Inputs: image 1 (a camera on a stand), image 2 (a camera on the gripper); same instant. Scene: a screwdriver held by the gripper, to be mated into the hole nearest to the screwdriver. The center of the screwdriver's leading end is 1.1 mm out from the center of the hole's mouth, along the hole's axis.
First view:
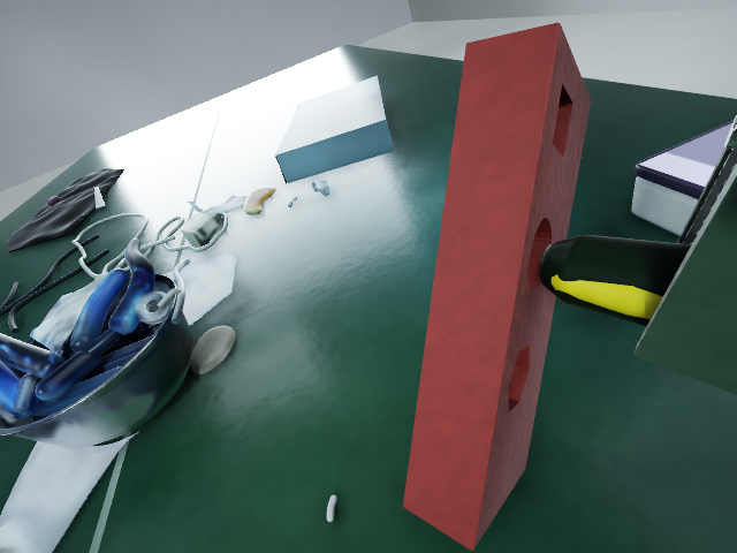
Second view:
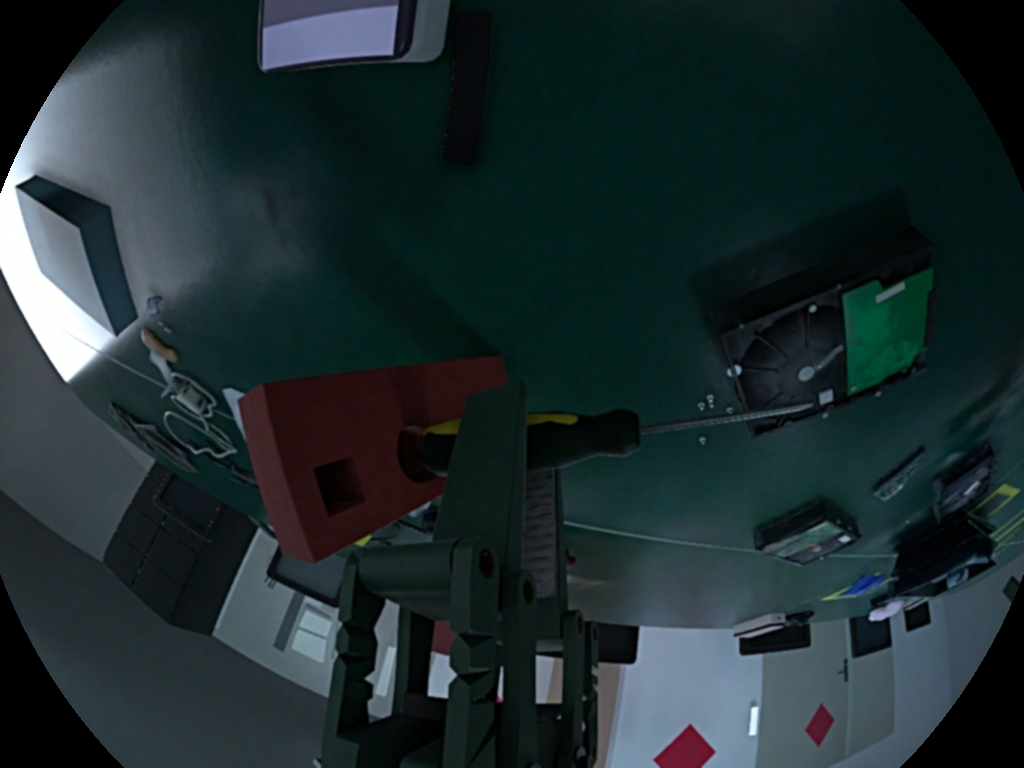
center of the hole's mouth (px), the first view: (540,255)
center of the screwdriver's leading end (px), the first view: (543,263)
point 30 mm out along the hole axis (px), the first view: (648,268)
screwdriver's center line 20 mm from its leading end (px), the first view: (609,276)
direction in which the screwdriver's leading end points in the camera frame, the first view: [-0.71, -0.22, 0.66]
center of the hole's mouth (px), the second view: (418,454)
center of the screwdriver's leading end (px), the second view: (423,450)
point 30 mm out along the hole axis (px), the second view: (472,445)
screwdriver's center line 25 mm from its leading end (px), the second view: (470,447)
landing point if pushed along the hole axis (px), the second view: (421,450)
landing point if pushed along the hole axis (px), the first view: (540,262)
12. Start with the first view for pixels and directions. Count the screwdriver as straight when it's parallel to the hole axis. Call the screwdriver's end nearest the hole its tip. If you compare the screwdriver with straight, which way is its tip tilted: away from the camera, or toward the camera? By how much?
Away from the camera, 5.3 degrees
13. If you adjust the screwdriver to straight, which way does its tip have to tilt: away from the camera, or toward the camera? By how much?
Toward the camera, 5.3 degrees
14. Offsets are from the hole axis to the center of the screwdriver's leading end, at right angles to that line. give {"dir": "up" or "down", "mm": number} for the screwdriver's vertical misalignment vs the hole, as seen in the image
{"dir": "down", "mm": 2.5}
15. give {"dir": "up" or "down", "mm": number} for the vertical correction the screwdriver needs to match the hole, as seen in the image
{"dir": "up", "mm": 2.5}
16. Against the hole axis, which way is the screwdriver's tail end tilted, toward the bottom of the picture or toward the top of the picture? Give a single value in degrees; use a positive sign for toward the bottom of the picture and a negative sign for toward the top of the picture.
3.3
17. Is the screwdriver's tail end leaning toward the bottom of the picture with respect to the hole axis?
yes
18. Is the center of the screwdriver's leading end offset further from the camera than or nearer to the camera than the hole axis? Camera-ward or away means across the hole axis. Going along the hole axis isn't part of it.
further
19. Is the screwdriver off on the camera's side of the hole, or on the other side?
the other side
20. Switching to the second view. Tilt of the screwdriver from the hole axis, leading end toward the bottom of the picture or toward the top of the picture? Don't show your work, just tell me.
up
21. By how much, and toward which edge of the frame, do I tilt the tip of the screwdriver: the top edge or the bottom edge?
4.8° toward the bottom edge
